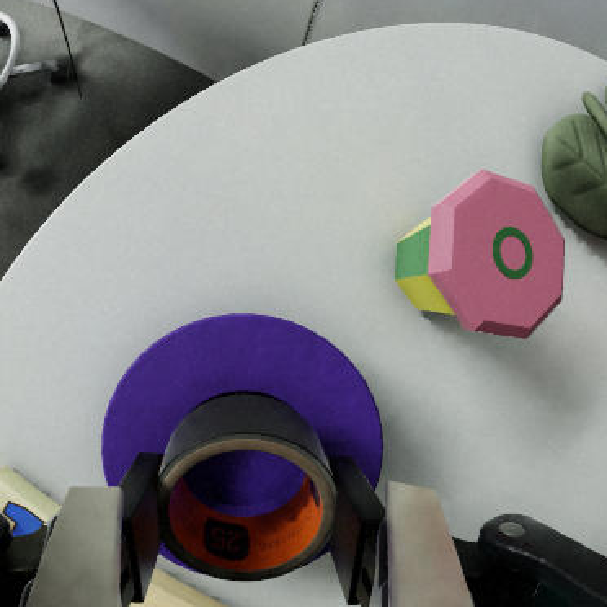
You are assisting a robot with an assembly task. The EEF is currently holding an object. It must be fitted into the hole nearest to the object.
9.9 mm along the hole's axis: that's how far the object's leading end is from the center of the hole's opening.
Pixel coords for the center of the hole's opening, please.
(243, 462)

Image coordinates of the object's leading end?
(244, 466)

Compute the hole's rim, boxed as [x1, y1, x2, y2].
[169, 391, 316, 525]

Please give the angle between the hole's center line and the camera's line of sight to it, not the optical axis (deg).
20

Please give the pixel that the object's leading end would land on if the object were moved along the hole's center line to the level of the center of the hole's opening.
(243, 455)

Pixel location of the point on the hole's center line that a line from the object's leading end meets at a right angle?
(243, 473)

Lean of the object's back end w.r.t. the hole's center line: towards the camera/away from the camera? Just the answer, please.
away

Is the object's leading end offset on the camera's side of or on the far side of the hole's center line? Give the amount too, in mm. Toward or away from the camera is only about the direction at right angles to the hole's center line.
2 mm to the camera's side

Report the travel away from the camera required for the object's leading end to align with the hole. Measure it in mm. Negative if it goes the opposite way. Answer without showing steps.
2

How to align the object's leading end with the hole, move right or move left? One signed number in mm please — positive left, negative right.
0

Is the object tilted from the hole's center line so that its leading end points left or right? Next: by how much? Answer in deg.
2 degrees right

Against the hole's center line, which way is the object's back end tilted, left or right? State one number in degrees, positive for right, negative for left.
-2
